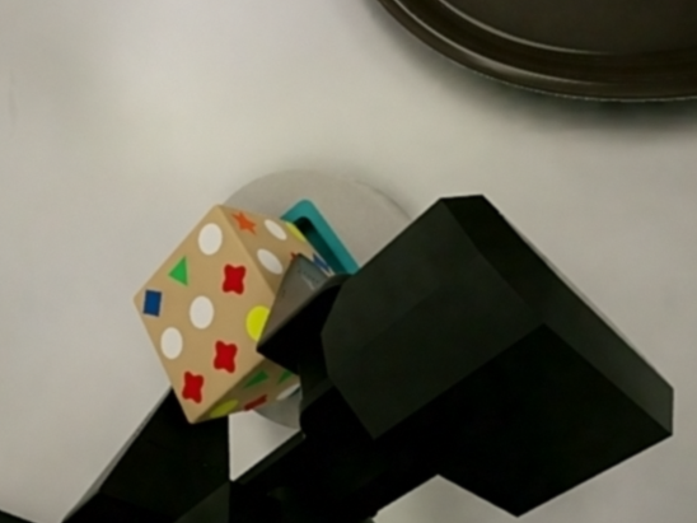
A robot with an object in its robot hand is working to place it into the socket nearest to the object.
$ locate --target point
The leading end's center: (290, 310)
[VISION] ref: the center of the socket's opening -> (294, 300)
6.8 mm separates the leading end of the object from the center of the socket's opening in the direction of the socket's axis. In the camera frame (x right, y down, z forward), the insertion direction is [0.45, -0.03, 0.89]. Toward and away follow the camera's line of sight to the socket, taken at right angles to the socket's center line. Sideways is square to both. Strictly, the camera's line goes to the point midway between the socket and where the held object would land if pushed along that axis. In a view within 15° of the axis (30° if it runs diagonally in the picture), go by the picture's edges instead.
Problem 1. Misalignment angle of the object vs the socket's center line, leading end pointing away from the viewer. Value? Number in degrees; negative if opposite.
-3
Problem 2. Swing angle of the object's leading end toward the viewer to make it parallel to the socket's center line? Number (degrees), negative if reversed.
-3
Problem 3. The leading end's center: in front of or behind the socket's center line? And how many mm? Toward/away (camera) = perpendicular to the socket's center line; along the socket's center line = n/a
In front, 0.1 mm
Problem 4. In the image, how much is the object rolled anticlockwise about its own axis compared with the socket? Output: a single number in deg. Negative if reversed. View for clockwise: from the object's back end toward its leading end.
8
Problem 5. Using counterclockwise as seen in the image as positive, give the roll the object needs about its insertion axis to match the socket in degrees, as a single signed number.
-8
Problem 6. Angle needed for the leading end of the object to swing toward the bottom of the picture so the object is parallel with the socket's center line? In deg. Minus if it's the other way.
-10
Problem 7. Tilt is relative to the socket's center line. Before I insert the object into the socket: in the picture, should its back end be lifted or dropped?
Dropped
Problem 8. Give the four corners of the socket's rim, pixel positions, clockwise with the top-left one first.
(220, 285), (303, 210), (381, 318), (286, 387)
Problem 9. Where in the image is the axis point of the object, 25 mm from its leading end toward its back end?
(256, 311)
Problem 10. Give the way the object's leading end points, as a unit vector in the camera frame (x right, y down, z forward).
[0.55, 0.11, 0.83]
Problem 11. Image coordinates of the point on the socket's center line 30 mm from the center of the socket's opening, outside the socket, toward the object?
(261, 311)
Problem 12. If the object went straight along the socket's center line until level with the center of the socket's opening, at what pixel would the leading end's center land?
(297, 307)
